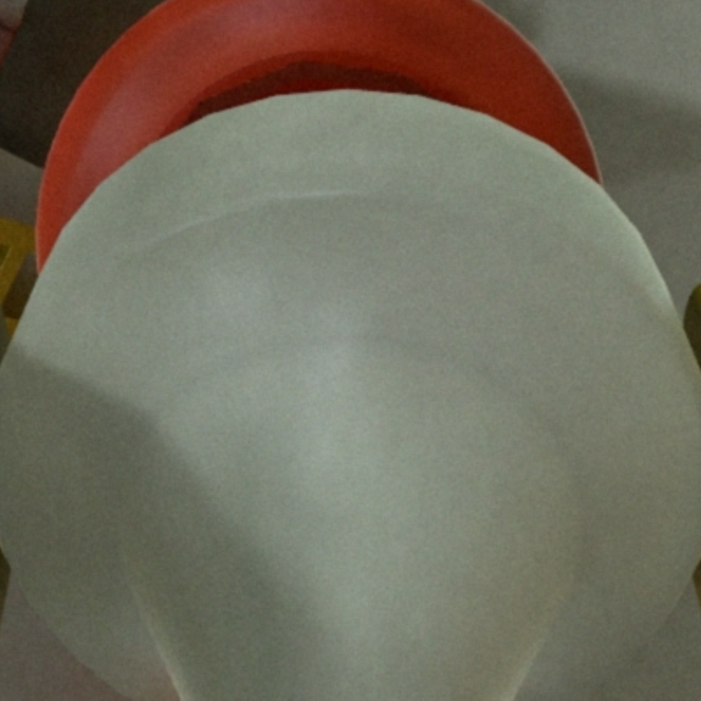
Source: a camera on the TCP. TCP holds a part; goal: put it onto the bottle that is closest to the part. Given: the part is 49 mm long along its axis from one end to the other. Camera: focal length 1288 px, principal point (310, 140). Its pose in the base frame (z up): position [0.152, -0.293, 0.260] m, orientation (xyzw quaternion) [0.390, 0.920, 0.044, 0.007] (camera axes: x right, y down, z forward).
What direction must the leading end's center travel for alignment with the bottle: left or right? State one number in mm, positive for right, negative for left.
0
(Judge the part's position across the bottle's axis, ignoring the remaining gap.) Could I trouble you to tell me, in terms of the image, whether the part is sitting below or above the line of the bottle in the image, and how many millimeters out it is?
Below, 2 mm
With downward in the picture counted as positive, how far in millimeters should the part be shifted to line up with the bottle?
-2 mm
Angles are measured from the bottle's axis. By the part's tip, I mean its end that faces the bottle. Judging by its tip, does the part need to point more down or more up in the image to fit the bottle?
down
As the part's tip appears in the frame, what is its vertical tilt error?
Tip tilted up
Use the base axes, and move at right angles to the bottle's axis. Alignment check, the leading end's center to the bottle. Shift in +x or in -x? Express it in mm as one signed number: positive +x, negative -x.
-1
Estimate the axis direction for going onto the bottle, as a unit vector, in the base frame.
[0.00, 0.00, -1.00]
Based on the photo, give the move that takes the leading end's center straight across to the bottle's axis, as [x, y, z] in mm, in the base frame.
[-1.1, -1.6, 0.0]
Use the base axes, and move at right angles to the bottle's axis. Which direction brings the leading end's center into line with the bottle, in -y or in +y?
-y
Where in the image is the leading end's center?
(348, 378)
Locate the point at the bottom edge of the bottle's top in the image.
(326, 470)
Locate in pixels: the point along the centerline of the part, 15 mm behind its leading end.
(346, 548)
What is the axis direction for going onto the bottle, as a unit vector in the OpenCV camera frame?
[-0.02, -0.09, 1.00]
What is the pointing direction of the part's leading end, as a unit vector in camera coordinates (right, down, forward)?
[0.04, -0.42, 0.91]
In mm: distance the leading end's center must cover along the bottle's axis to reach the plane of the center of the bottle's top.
Can't tell exactly from nearly end-on: about 24 to 35 mm. A look from the side would help.
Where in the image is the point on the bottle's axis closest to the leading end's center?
(342, 349)
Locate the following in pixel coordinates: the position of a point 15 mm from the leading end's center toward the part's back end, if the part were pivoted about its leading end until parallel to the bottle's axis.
(364, 457)
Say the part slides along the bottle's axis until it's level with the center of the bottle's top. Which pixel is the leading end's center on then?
(331, 291)
